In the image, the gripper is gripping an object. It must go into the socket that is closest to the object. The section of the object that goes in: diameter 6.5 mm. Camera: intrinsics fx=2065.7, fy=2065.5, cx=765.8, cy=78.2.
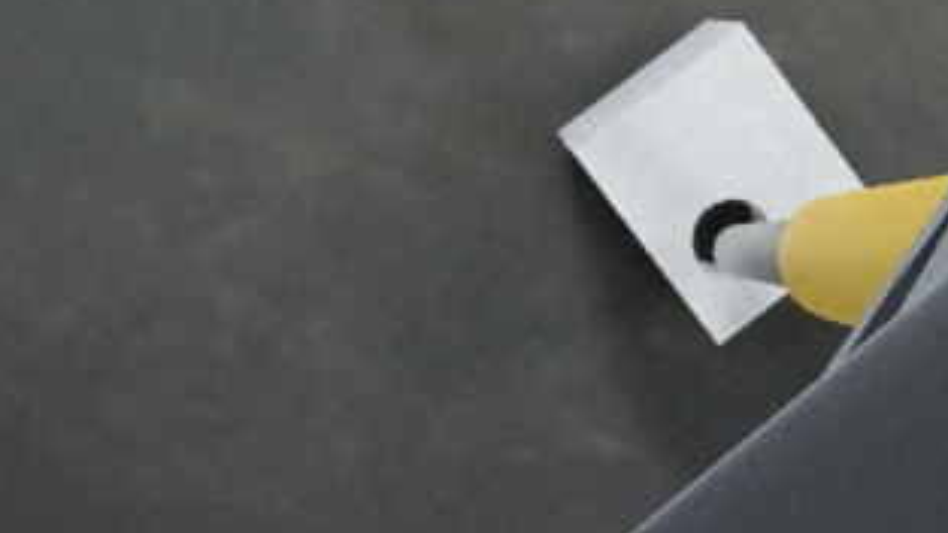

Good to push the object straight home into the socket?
Not yet. Swing the object's back end 3° right and 7° down in the image, pivoting on its leading end. Then guide it straight in.
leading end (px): (739, 250)
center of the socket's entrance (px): (732, 239)
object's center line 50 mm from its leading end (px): (781, 253)
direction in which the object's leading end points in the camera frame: [-0.10, 0.08, 0.99]
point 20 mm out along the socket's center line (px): (754, 259)
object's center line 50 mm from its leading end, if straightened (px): (804, 310)
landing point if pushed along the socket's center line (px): (730, 243)
